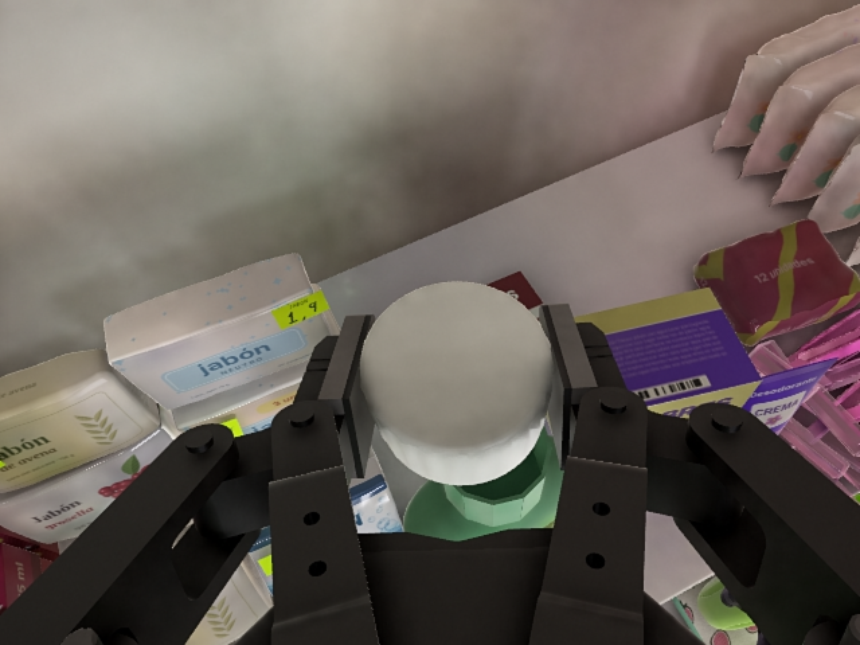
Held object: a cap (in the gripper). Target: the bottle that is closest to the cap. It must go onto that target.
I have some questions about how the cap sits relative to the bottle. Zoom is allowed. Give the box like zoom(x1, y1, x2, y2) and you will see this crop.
zoom(230, 275, 600, 645)
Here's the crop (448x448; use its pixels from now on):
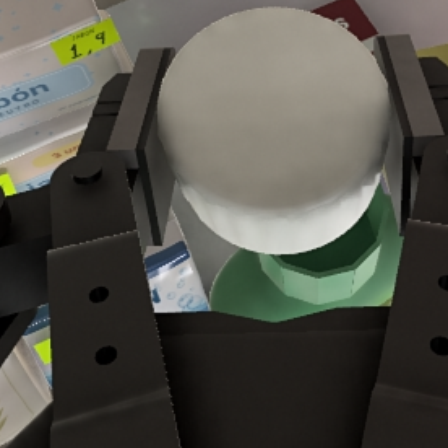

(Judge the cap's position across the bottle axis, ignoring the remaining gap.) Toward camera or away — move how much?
4 mm away from the camera.

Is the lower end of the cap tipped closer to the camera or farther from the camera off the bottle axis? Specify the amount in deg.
Farther, 7 deg

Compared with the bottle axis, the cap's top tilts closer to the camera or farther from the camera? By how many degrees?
Closer, 7 deg
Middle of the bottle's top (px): [318, 208]
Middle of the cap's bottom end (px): [279, 158]
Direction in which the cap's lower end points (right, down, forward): [0.08, 0.41, 0.91]
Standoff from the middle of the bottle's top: 43 mm
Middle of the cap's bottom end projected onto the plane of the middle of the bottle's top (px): [285, 224]
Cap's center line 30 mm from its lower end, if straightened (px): [272, 92]
